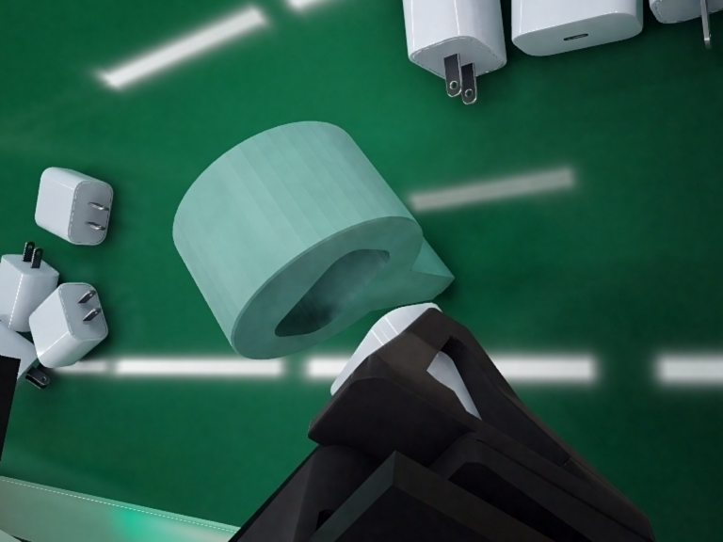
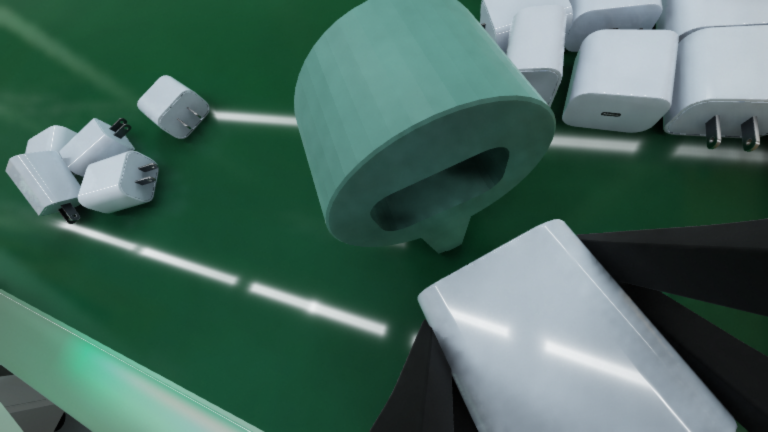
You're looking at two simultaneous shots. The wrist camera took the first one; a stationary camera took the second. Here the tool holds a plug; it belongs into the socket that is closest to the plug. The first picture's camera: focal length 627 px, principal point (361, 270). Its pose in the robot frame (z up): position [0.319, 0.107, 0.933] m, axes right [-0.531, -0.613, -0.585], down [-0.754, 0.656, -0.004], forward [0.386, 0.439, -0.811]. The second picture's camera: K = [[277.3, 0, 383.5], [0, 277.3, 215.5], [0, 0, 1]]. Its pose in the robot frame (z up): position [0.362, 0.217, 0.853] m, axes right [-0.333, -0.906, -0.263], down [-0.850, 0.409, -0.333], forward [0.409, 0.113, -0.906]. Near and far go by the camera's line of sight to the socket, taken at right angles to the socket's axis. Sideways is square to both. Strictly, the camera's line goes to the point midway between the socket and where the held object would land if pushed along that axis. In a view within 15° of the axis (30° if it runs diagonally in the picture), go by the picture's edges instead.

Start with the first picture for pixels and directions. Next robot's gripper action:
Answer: Tilt the plug's rear end 6° away from the camera, pivoting on its leading end. Roll it 11° clockwise, as seen from its rear end. Shift the plug 3.4 mm left. Then push it straight in.
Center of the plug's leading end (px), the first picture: (382, 348)
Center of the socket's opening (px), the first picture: (332, 294)
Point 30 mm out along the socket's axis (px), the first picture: (382, 369)
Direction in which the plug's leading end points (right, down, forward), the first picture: [-0.52, -0.70, 0.48]
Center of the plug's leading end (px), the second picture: (487, 264)
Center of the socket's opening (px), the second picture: (439, 195)
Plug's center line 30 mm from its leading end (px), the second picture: (560, 380)
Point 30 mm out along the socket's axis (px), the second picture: (486, 286)
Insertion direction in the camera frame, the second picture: [-0.33, -0.85, 0.41]
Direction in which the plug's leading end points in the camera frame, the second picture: [-0.37, -0.79, 0.49]
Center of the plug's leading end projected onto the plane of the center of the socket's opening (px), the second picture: (449, 192)
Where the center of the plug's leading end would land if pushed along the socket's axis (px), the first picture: (341, 288)
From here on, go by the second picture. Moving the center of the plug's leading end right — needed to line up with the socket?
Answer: No
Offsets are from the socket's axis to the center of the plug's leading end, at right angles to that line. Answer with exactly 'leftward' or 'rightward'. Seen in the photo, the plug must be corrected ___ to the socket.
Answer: leftward
